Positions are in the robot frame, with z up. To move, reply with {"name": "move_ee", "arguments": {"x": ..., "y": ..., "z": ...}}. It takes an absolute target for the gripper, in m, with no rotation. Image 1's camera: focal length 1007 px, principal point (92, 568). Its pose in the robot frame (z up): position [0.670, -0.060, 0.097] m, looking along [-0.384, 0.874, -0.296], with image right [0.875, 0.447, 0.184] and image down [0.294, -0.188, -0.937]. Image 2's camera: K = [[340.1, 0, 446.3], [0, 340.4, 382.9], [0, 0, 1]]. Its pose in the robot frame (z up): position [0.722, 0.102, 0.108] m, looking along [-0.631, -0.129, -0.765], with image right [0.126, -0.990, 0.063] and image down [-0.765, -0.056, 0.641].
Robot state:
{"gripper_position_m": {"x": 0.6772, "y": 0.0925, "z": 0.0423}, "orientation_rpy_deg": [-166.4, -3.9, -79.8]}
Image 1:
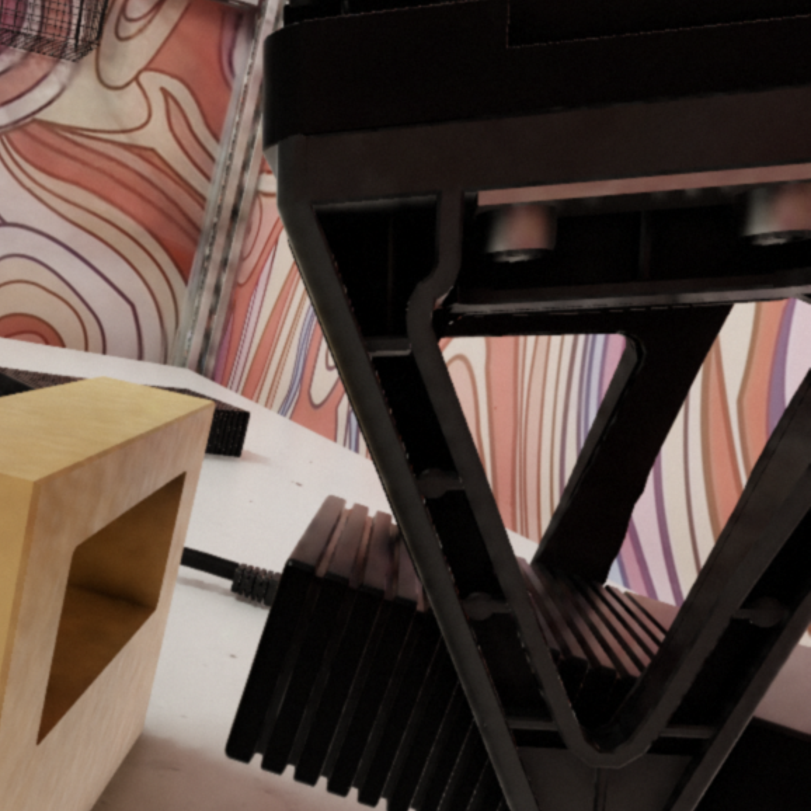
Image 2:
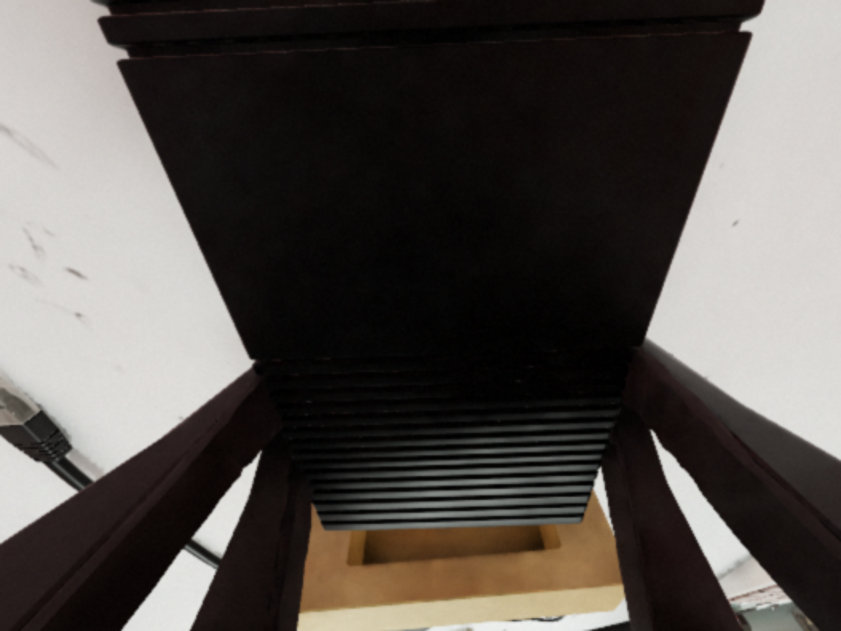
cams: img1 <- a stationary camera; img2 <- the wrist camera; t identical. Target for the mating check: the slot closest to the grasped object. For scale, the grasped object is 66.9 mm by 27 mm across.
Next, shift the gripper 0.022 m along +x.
{"name": "move_ee", "arguments": {"x": 0.6992, "y": 0.0925, "z": 0.0423}}
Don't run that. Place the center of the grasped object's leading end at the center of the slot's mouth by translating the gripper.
{"name": "move_ee", "arguments": {"x": 0.6532, "y": 0.0888, "z": 0.0378}}
